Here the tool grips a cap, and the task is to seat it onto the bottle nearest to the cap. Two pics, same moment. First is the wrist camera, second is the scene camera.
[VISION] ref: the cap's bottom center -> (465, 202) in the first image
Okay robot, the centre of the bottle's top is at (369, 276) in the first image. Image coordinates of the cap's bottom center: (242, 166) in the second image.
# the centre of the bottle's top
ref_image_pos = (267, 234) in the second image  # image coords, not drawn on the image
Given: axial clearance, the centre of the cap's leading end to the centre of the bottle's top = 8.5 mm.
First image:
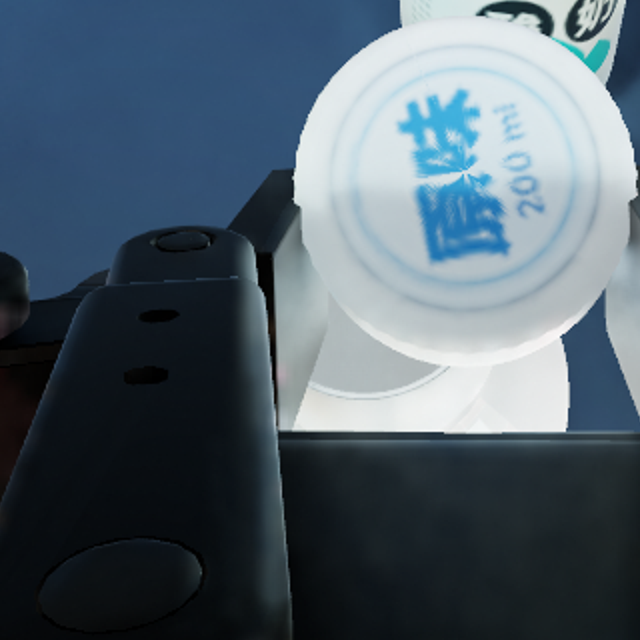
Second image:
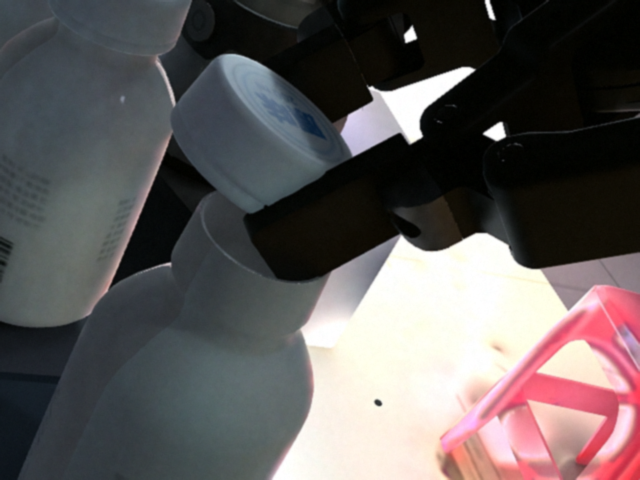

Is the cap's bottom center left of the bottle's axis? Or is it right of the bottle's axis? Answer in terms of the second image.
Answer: left

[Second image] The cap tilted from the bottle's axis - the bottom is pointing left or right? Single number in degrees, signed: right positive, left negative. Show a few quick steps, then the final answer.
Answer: Bottom at (242, 166)
10 mm back along its center line: (269, 134)
If it were straight, that would be at (259, 130)
The difference has a component of 10.5 px right
At about 4.57 px/mm, that's 10.5 / 4.57 = 2.3 mm
Its upper end leans asin(2.3 / 10) = 13° that way, so its bottom points left
So: -13

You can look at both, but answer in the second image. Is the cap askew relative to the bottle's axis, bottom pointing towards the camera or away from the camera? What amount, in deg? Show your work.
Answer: If it were straight, the cap would be seen about 61° from end-on
It's seen about 69° from end-on
Its upper end leans 69 - 61 = 8° away from the camera, so its bottom points towards the camera
So: towards, 8°

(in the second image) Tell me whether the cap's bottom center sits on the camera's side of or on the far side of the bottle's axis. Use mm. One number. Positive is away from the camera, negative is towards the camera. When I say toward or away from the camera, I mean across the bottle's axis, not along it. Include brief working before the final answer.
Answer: The second image: bottom at (242, 166), bottle at (267, 234)
The first image: bottom at (465, 202), bottle at (369, 276)
Let g be the gap along the axis, d the offset away from the second image's camera, and s the offset to the right in the second image
s ≈ -11.9 mm
In the second image it looks 10.9 mm out along the axis: 0.86 g + 0.52 d + 0.02 s = 10.9
In the first image it looks 6.9 mm out along the axis: 0.4 g - 0.62 d - 0.67 s = 6.9
Solving: g = 8.6 mm, d = 7.3 mm
So: 7.3
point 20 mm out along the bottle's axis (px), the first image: (358, 206)
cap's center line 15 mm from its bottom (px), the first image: (464, 175)
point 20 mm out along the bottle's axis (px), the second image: (304, 163)
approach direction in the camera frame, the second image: [-0.42, 0.75, 0.50]
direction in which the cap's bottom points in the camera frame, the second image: [-0.64, 0.68, 0.36]
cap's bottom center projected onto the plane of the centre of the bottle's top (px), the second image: (227, 195)
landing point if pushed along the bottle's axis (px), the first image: (464, 231)
